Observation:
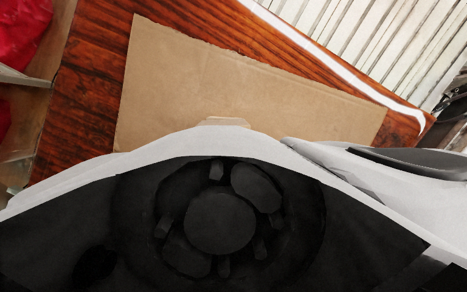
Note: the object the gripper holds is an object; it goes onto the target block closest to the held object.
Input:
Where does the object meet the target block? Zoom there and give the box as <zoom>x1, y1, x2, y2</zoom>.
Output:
<zoom>170, 90, 270, 190</zoom>
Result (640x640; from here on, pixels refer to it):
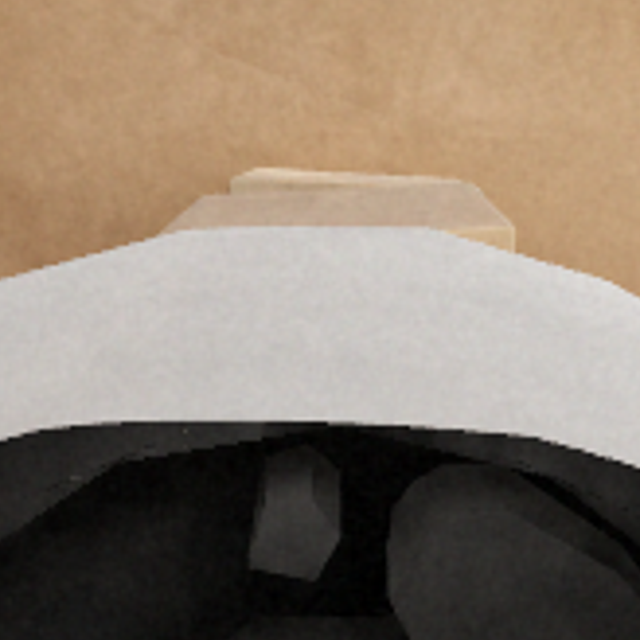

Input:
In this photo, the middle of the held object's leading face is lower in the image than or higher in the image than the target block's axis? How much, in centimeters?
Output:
0.1 cm lower

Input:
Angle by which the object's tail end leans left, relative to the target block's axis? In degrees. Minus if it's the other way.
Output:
0

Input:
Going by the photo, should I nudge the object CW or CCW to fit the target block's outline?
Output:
Nudge it 6° CW.

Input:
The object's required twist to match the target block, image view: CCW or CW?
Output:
CW
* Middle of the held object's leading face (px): (346, 325)
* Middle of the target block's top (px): (350, 312)
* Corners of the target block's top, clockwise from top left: (225, 176), (485, 190), (467, 438), (222, 429)
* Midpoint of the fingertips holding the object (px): (345, 386)
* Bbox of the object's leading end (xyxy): [201, 181, 477, 458]
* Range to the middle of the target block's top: 22.4 cm
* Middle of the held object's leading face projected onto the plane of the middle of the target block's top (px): (346, 316)
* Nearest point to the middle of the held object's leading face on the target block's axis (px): (350, 320)
